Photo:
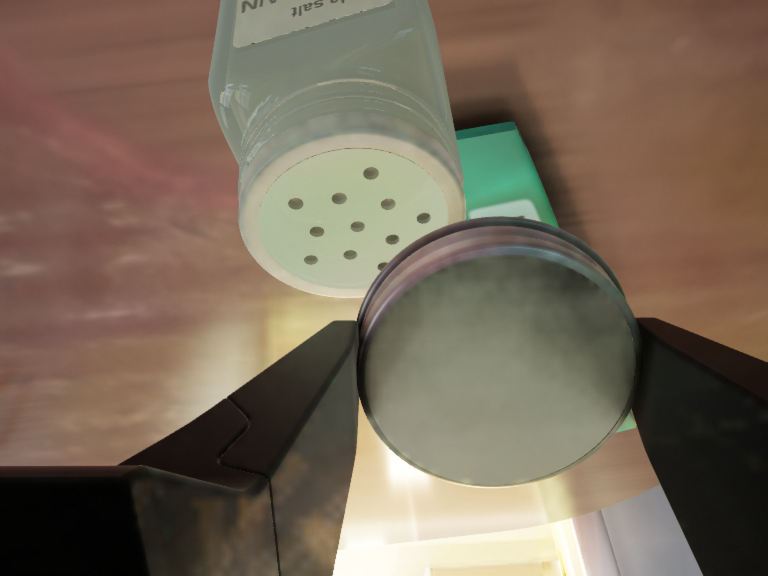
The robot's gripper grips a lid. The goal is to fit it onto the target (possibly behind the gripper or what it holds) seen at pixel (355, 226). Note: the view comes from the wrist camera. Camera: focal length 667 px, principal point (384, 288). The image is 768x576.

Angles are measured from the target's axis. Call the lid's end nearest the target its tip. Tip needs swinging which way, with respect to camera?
Toward the camera.

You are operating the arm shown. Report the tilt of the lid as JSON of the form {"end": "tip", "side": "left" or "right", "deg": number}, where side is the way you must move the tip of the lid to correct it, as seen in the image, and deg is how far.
{"end": "tip", "side": "left", "deg": 3}

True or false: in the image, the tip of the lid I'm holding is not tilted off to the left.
True

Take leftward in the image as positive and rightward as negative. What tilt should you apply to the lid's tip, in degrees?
3°

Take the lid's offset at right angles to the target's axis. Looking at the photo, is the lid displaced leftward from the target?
No

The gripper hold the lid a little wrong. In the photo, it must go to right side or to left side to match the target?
Left side

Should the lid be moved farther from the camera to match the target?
No
